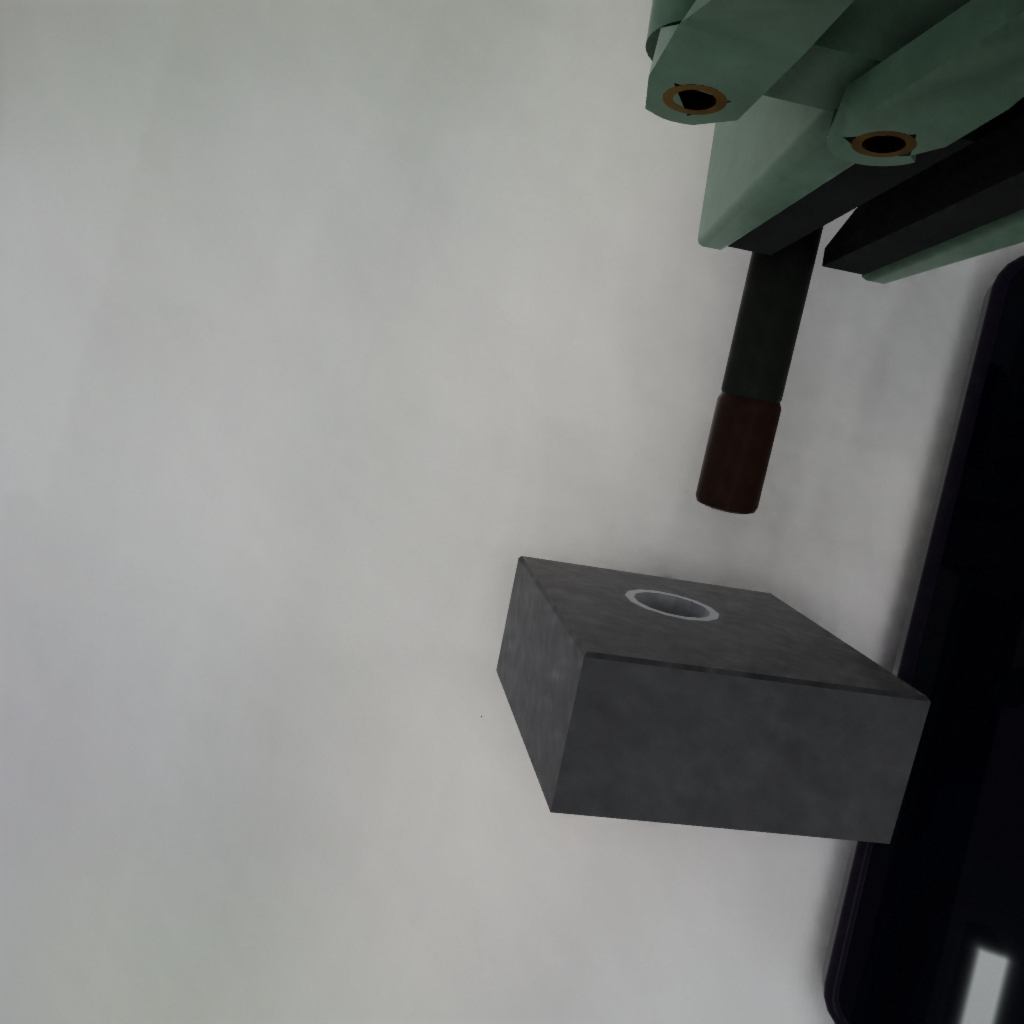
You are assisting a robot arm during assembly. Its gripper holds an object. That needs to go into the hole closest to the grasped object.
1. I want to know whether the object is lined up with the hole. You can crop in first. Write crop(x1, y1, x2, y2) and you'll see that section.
crop(500, 280, 870, 650)
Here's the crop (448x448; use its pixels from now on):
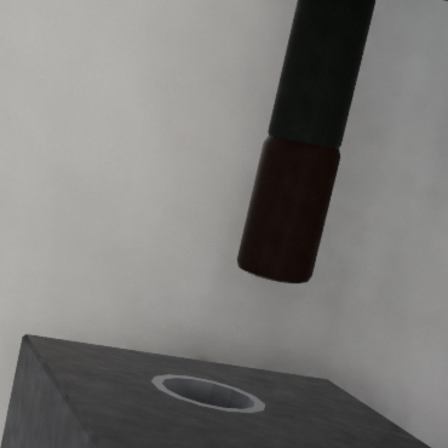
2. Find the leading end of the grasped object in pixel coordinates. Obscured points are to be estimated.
(272, 276)
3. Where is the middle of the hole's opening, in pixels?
(208, 392)
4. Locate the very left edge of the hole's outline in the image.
(162, 381)
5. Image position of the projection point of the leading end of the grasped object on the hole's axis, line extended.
(235, 275)
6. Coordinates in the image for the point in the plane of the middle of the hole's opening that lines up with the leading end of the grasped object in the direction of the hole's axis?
(245, 388)
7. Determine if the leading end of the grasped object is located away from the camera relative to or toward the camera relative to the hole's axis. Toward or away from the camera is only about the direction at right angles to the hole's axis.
Away
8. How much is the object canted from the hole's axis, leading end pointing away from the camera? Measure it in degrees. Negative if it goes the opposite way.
+1
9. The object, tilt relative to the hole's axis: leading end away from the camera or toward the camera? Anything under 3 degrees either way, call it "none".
none
